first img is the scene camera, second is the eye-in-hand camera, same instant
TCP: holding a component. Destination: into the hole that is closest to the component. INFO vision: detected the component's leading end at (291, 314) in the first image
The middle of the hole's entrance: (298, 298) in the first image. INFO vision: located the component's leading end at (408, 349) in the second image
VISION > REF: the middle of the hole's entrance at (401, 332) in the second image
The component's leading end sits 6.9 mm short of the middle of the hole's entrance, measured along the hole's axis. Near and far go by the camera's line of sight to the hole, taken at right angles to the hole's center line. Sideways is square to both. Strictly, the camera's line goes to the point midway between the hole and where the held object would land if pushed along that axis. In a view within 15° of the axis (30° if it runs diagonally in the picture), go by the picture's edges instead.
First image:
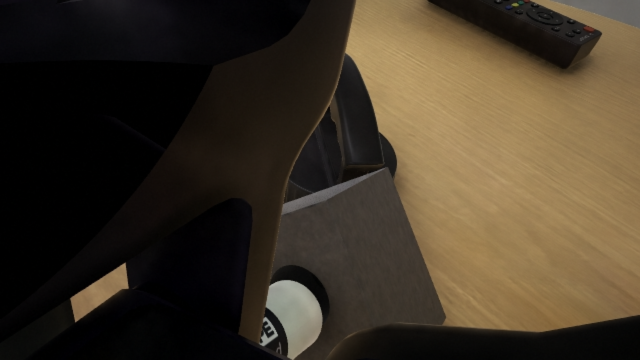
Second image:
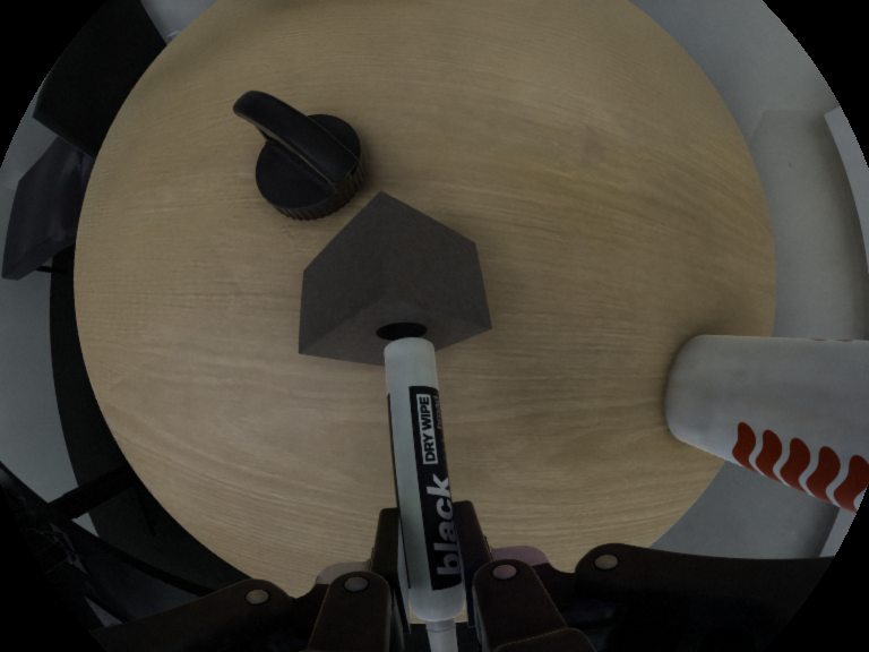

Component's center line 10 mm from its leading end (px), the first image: (271, 327)
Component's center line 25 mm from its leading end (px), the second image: (415, 415)
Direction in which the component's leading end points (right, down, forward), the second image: [-0.11, -0.85, 0.52]
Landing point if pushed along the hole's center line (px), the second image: (407, 331)
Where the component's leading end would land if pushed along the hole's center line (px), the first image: (305, 302)
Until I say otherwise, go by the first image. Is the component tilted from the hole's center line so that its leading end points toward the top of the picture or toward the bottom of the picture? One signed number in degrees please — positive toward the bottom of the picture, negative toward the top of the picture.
3.5
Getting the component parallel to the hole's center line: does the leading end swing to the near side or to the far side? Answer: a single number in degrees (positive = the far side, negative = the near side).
-9.6
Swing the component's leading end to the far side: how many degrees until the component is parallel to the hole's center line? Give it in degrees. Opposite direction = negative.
-9.6
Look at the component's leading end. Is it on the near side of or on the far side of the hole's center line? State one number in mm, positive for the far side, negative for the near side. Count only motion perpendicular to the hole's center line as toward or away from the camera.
-0.9
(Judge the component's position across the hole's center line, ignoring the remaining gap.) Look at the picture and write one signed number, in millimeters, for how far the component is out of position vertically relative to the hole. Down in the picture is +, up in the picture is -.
+2.0 mm
